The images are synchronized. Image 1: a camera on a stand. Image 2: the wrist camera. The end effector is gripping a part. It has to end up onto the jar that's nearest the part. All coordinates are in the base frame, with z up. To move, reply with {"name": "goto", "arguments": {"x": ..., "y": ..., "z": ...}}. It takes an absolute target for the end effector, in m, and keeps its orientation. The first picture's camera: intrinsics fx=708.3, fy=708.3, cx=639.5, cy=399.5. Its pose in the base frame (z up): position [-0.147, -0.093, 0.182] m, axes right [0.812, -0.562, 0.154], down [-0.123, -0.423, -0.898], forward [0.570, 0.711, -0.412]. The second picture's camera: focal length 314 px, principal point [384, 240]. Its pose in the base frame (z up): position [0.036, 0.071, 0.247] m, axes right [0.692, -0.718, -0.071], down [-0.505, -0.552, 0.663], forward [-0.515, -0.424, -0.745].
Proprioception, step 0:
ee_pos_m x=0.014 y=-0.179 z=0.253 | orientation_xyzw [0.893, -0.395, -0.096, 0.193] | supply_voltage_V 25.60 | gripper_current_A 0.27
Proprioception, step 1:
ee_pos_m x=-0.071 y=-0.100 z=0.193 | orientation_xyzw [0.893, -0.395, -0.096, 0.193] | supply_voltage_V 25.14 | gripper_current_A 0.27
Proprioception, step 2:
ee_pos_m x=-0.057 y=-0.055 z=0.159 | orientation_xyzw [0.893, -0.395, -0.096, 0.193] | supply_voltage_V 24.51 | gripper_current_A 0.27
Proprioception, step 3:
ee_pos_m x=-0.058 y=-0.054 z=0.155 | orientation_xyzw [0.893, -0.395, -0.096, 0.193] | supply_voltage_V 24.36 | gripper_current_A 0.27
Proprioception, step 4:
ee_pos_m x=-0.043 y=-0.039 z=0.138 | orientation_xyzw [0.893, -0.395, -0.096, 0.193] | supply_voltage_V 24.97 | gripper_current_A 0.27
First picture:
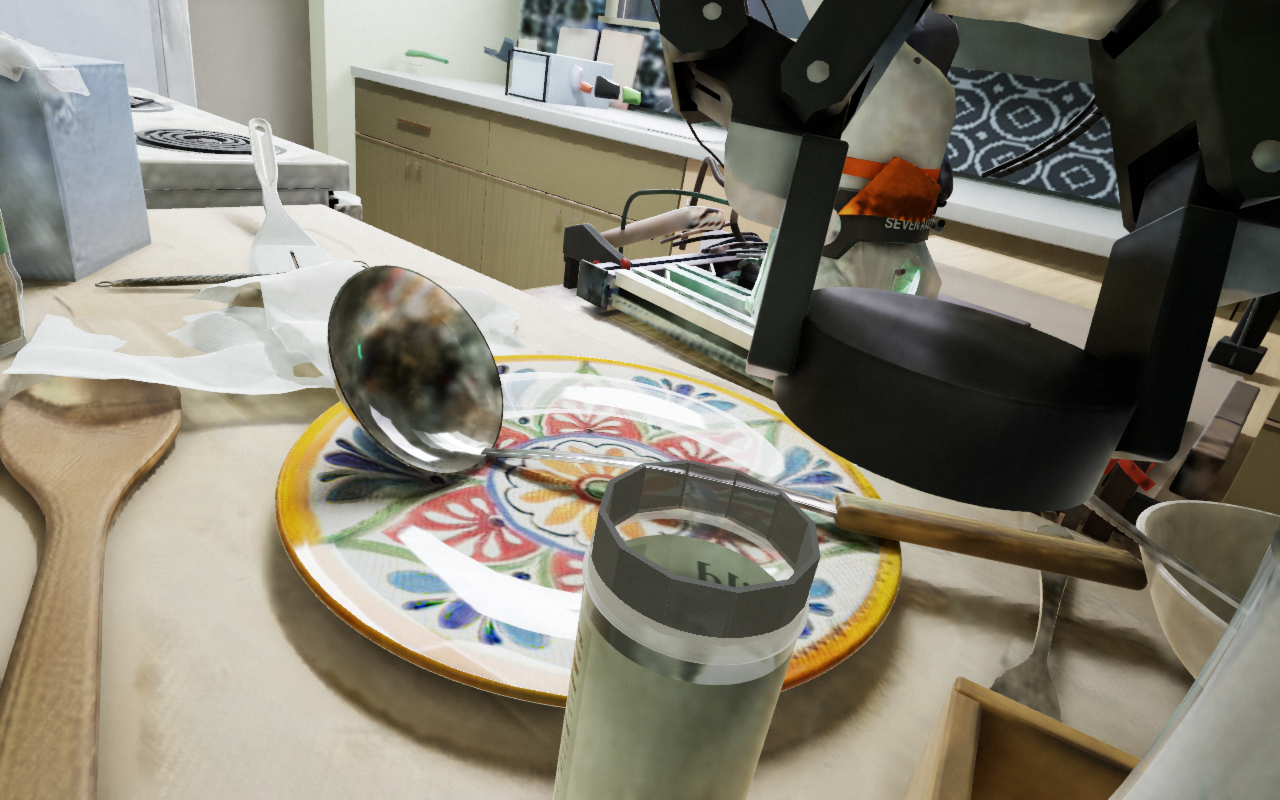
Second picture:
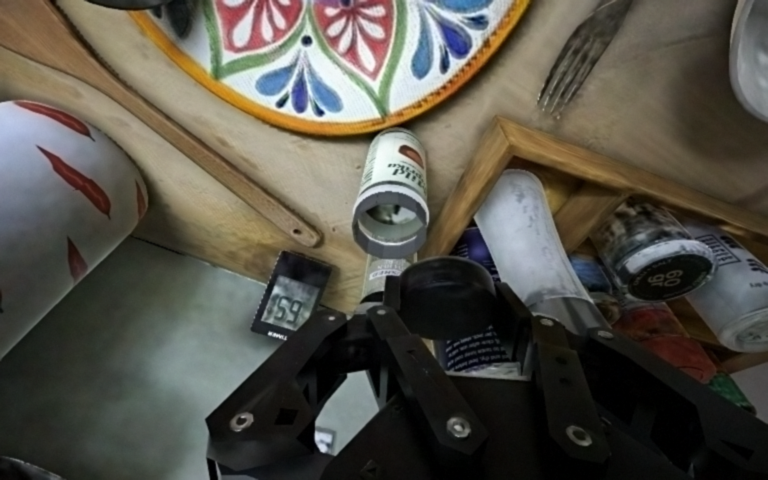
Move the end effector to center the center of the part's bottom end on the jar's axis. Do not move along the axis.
{"name": "goto", "arguments": {"x": -0.058, "y": -0.010, "z": 0.138}}

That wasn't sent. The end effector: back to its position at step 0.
{"name": "goto", "arguments": {"x": 0.014, "y": -0.179, "z": 0.253}}
